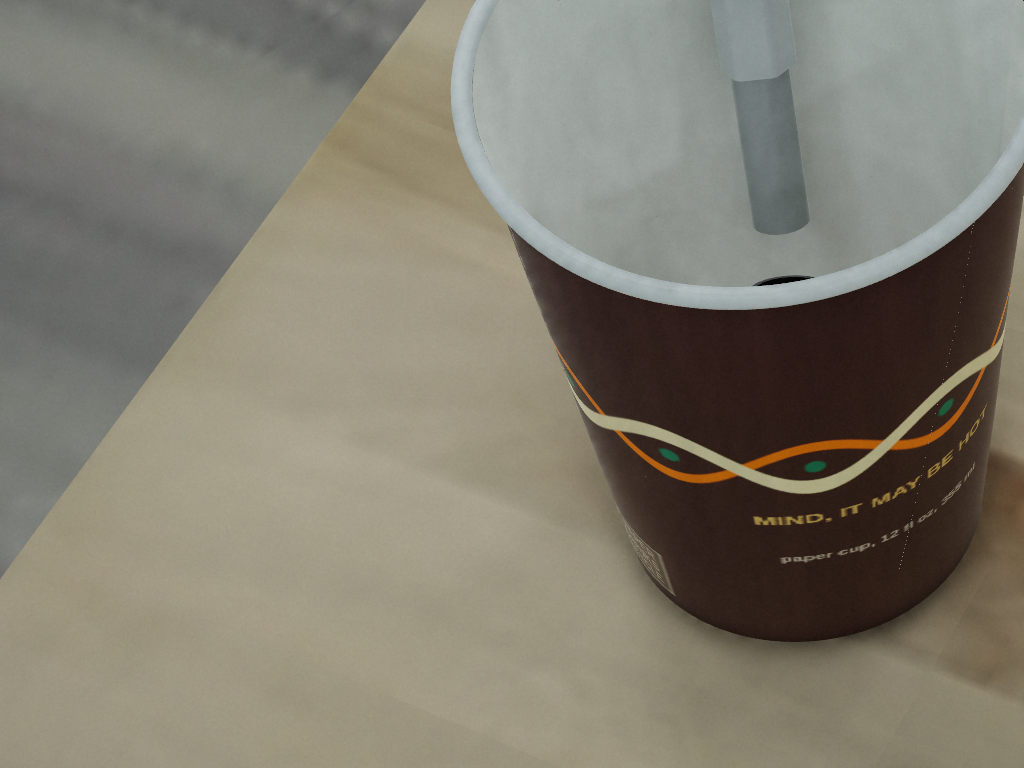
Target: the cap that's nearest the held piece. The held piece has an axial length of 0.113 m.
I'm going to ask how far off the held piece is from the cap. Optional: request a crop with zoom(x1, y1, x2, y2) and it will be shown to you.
zoom(570, 0, 900, 330)
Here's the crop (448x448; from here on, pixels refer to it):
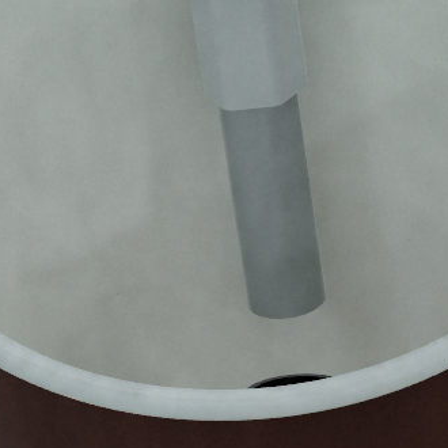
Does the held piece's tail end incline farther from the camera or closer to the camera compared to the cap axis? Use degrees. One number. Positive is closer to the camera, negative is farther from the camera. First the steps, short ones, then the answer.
If it were straight, the held piece would be seen about 72° from end-on
It's seen about 62° from end-on
Its tail end leans 72 - 62 = 10° closer to the camera, so its leading end points farther from the camera
So: +10
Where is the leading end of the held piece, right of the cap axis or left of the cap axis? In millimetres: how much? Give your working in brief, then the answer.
Leading end at (287, 299), cap at (295, 390)
Gap along the axis ≈ 11.7 mm
Pushed straight in, it lands at (294, 397)
Its miss has a component of 0.8 px left
Scale that way ≈ 8.75 px/mm
Offset = 0.8 / 8.75 = 0.1 mm
So: 0.1 mm left
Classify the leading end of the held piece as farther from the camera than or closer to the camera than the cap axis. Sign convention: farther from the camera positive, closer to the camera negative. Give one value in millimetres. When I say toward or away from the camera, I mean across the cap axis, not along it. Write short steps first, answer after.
Leading end at (287, 299), cap at (295, 390)
Gap along the axis ≈ 11.7 mm
Pushed straight in, it lands at (294, 397)
Its miss has a component of 6.0 px closer to the camera
Scale that way ≈ 2.84 px/mm
Offset = 6.0 / 2.84 = 2.1 mm
So: -2.1
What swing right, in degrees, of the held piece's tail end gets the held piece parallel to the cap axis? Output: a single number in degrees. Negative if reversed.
+3
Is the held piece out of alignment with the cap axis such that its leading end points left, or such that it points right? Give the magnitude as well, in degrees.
3° right
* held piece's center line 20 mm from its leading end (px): (264, 143)
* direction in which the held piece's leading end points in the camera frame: [0.16, 0.86, 0.49]
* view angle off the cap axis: 71°
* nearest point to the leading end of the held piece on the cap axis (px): (287, 294)
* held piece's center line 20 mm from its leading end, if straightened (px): (273, 131)
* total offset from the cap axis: 2.1 mm
